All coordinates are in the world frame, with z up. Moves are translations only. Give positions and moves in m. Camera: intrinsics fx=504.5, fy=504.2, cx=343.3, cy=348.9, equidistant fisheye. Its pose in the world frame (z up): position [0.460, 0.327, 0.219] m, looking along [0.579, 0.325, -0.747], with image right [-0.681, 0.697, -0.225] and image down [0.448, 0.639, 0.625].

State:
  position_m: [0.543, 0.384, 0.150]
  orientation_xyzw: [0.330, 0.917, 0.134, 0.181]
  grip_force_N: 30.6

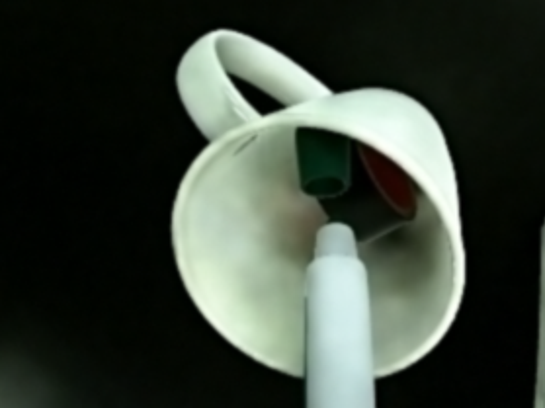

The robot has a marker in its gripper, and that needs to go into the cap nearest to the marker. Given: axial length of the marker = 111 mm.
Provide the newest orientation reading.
[0.330, 0.917, 0.134, 0.181]
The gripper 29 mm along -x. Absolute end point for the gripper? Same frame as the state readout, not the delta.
[0.514, 0.384, 0.150]
